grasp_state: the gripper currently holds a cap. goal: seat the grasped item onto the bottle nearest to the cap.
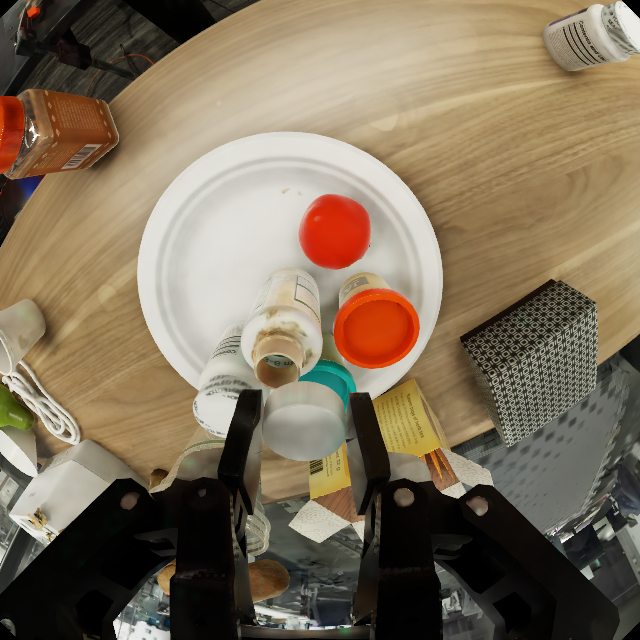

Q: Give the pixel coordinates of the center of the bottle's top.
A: (276, 372)
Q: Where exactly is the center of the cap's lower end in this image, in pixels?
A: (304, 412)
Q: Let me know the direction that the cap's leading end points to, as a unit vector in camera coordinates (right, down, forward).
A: [-0.02, -0.43, 0.90]
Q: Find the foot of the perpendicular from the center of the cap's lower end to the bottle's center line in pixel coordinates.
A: (267, 429)
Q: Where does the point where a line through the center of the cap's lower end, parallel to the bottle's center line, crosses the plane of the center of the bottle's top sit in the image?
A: (306, 355)
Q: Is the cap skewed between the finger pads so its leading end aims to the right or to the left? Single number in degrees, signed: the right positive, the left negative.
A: 1
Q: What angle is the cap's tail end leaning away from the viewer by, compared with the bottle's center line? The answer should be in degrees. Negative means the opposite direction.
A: -1
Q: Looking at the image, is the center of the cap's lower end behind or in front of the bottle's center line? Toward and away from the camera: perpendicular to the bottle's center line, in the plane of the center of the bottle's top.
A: In front
